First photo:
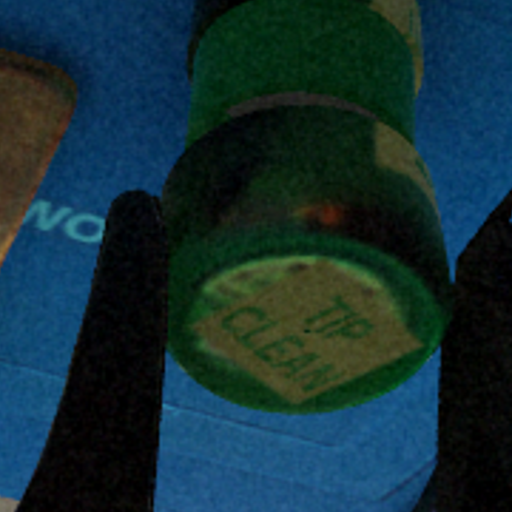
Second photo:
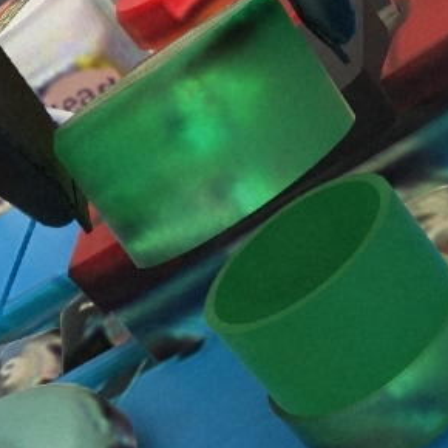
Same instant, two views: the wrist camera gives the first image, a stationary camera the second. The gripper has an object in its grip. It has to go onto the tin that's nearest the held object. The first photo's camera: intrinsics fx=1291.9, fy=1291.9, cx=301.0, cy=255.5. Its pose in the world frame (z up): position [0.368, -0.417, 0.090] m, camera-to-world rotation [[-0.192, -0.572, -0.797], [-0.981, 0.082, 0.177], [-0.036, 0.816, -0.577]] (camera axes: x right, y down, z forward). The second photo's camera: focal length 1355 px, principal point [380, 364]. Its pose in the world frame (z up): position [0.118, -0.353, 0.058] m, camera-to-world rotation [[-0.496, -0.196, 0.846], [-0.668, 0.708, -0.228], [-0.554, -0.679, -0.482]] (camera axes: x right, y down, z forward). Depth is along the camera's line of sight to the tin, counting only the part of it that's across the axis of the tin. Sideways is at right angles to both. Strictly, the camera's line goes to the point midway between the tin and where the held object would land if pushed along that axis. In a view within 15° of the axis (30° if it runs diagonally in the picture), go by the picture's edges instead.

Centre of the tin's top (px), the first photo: [300, 162]
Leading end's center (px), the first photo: [297, 213]
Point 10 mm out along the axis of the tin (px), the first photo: [296, 233]
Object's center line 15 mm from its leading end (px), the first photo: [305, 315]
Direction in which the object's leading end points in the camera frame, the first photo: [-0.05, -0.70, 0.71]
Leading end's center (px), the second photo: [244, 188]
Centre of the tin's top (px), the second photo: [295, 250]
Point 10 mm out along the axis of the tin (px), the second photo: [242, 185]
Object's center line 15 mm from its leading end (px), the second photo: [166, 75]
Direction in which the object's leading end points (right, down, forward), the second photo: [0.54, 0.78, 0.32]
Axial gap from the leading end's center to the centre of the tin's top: 8.8 mm
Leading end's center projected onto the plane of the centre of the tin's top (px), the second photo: [290, 245]
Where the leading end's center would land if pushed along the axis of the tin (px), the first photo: [300, 150]
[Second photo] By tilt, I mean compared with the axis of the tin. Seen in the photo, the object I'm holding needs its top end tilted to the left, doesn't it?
Yes
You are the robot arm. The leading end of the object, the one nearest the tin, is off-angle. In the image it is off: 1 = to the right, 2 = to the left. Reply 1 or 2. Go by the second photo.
2
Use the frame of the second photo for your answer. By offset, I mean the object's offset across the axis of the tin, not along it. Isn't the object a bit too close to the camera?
No
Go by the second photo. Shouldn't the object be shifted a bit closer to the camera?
Yes
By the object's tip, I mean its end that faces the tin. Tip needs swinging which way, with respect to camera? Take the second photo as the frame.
Away from the camera.
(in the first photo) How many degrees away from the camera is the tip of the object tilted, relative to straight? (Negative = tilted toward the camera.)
10°
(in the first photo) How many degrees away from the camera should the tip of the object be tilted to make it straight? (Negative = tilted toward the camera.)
-10°
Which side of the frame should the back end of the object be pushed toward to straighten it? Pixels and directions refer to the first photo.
Left
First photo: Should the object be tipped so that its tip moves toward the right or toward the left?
Its tip should move toward the right.
